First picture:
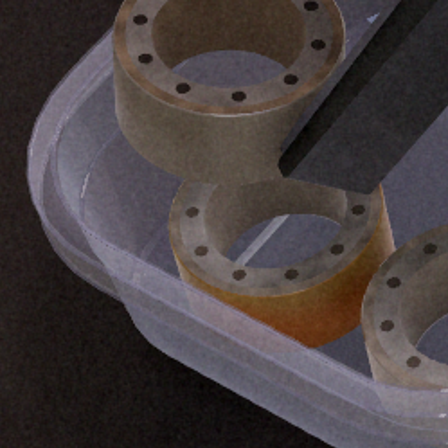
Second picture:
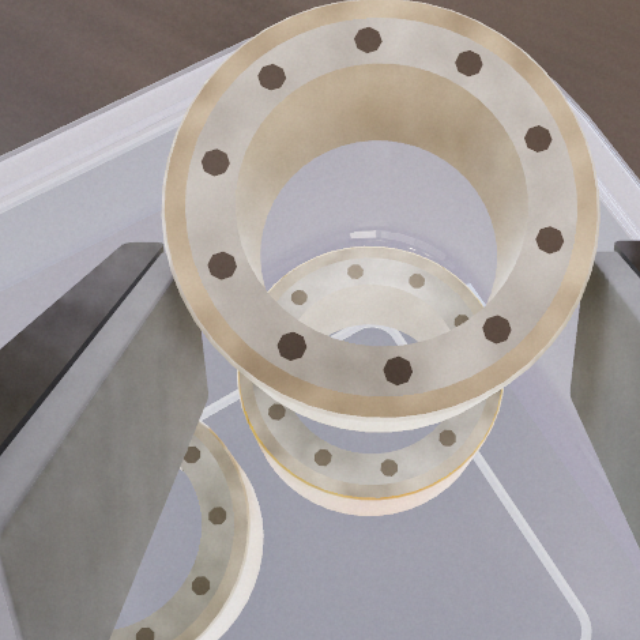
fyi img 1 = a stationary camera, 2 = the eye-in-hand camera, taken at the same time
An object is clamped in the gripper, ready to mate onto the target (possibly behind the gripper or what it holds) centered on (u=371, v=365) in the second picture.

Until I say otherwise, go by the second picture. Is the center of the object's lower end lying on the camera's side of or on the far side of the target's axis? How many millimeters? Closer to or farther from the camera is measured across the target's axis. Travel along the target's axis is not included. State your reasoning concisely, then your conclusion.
The second picture: bottom at x=379, y=254, target at x=371, y=365
The first picture: bottom at x=229, y=103, target at x=274, y=211
Let g be the gap along the axis, d the offset away from the second picture's camera, and s the offset to the right in the second picture
s ≈ 0.0 mm
In the second picture it looks 12.9 mm out along the axis: 0.31 g + 0.95 d = 12.9
In the first picture it looks 20.8 mm out along the axis: 0.65 g - 0.06 d + 0.76 s = 20.8
Solving: g = 32.3 mm, d = 3.0 mm
=> Far side, 3.0 mm
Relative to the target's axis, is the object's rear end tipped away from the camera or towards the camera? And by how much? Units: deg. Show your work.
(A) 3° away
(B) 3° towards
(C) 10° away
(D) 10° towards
Bottom at x=379, y=254
10 mm back along its center line: x=380, y=227
If it were straight, that would be at x=382, y=210
The difference has a component of 15.7 px towards the camera
At about 8.72 px/mm, that's 15.7 / 8.72 = 1.8 mm
Its rear end leans asin(1.8 / 10) = 10° that way, so its bottom points away from the camera
=> D
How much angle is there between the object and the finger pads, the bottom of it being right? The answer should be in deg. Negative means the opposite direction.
-1
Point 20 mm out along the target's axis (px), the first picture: x=256, y=142
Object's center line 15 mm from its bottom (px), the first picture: x=228, y=43
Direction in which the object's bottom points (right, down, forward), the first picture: [0.03, 0.66, 0.75]
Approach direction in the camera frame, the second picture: [-0.04, 0.30, 0.95]
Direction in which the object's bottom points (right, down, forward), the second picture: [-0.03, 0.12, 0.99]
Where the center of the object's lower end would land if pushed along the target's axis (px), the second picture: x=372, y=347
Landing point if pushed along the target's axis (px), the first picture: x=259, y=216
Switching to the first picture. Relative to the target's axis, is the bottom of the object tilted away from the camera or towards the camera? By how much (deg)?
Towards, 1°
